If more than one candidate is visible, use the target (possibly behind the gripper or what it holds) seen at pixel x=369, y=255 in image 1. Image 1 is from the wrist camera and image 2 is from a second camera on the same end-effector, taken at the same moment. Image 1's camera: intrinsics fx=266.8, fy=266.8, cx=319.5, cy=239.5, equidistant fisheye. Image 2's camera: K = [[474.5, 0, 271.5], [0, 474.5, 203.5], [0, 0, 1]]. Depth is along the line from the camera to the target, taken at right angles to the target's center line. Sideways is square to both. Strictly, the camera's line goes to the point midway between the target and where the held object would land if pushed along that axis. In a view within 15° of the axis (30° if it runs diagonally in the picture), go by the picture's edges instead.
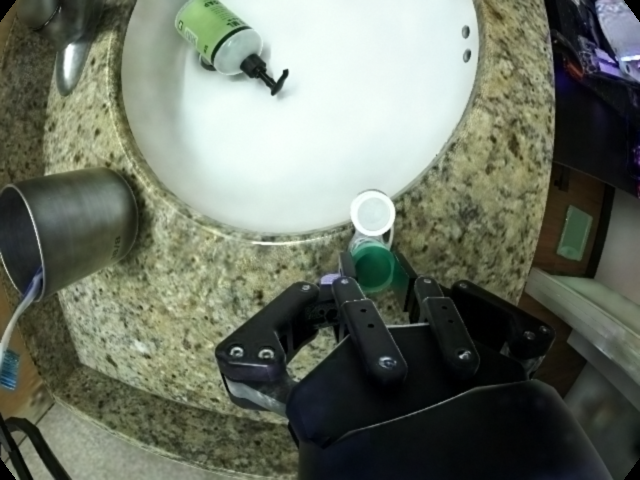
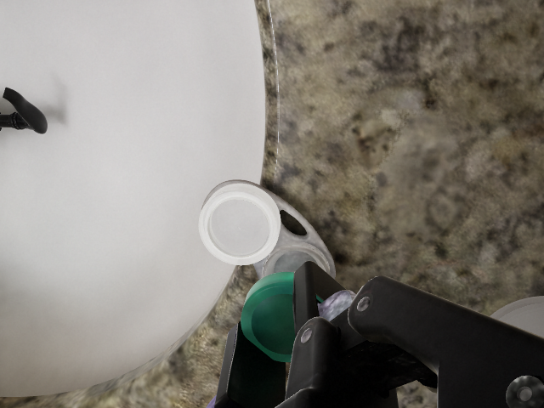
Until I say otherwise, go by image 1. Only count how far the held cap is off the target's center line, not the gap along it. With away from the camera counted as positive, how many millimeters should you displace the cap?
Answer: 1.6 mm
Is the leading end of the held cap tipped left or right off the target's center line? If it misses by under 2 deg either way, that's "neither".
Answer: neither
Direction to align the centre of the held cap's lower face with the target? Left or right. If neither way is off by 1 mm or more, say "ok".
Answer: Right
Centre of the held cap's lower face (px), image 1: [370, 265]
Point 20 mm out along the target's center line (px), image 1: [374, 265]
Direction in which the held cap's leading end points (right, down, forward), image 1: [0.01, -0.26, 0.96]
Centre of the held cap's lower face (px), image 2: [287, 310]
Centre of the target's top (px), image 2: [295, 279]
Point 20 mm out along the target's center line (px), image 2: [293, 306]
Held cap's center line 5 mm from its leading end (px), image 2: [286, 318]
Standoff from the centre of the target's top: 20.2 mm
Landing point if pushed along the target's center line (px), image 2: [290, 283]
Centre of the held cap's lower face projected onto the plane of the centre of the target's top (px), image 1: [365, 255]
